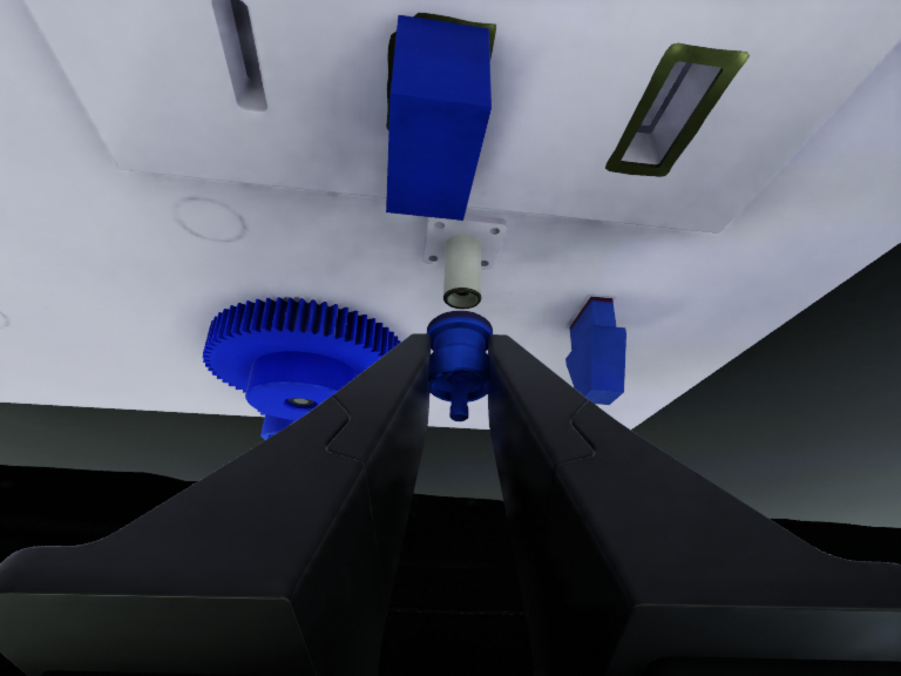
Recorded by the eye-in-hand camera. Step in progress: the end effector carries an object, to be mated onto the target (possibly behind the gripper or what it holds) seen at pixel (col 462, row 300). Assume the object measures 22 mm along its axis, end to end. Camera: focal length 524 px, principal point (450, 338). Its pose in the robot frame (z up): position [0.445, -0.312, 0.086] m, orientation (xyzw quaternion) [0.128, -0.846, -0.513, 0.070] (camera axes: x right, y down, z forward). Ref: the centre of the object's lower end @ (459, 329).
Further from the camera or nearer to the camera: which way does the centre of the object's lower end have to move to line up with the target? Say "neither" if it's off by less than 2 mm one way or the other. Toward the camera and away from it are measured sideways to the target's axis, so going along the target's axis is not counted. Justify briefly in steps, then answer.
Leading end at (459, 329), target at (462, 300)
Gap along the axis ≈ 5.4 mm
Pushed straight on, it lands at (459, 308)
Its miss has a component of 8.7 px further from the camera
Scale that way ≈ 2.33 px/mm
Offset = 8.7 / 2.33 = 3.7 mm
So: nearer

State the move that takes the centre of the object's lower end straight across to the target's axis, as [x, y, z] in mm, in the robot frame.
[0.6, -3.7, 0.0]

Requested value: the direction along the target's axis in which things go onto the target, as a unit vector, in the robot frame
[0.00, 0.00, -1.00]

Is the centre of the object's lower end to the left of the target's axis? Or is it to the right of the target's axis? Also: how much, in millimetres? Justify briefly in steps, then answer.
Leading end at (459, 329), target at (462, 300)
Gap along the axis ≈ 5.4 mm
Pushed straight on, it lands at (459, 308)
Its miss has a component of 2.5 px to the left
Scale that way ≈ 4.47 px/mm
Offset = 2.5 / 4.47 = 0.6 mm
So: left, 0.6 mm

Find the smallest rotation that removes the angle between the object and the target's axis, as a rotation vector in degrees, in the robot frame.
[-10, -3, 0]

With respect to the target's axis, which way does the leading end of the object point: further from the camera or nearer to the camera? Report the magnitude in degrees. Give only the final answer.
further, 10°

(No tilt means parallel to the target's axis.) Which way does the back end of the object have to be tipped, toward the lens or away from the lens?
Away from the lens

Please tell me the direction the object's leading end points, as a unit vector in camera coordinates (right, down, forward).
[0.02, -0.79, 0.61]

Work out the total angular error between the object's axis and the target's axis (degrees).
10°
